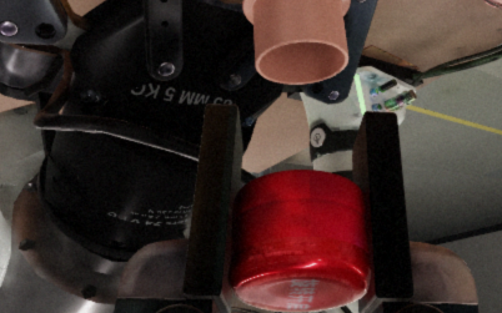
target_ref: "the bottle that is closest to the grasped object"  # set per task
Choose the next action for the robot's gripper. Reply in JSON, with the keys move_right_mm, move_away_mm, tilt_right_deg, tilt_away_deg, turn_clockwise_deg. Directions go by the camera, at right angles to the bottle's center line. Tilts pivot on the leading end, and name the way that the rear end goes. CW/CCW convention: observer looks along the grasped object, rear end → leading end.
{"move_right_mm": 2.8, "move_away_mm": 4.2, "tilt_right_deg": 3, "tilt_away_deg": 14, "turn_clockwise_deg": 0}
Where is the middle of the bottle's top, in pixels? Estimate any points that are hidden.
(302, 64)
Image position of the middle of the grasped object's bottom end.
(300, 202)
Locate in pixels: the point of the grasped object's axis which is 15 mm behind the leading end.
(300, 272)
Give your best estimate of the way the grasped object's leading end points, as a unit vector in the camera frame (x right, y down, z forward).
[-0.03, -0.77, 0.64]
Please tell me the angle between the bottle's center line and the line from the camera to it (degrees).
62°
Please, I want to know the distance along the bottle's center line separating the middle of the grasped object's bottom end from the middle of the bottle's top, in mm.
35 mm
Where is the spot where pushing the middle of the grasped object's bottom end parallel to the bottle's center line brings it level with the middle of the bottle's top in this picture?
(290, 57)
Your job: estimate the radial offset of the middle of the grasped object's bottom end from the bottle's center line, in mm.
5 mm
